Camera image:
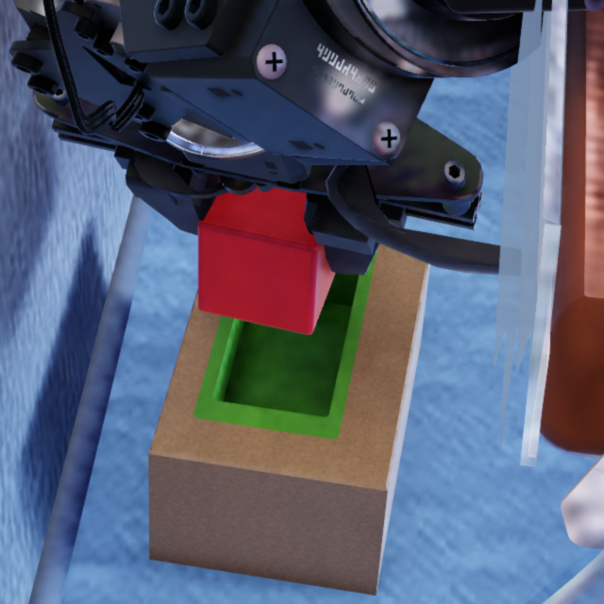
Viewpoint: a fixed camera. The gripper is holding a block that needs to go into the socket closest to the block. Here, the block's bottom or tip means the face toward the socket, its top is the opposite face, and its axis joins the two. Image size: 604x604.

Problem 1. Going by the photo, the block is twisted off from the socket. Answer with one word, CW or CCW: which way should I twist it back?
CCW

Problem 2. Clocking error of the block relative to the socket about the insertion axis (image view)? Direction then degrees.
CW 5.8 deg

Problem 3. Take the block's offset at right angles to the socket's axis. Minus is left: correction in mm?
2.1 mm

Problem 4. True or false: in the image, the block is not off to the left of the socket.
False

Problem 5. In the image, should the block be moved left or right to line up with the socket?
Right
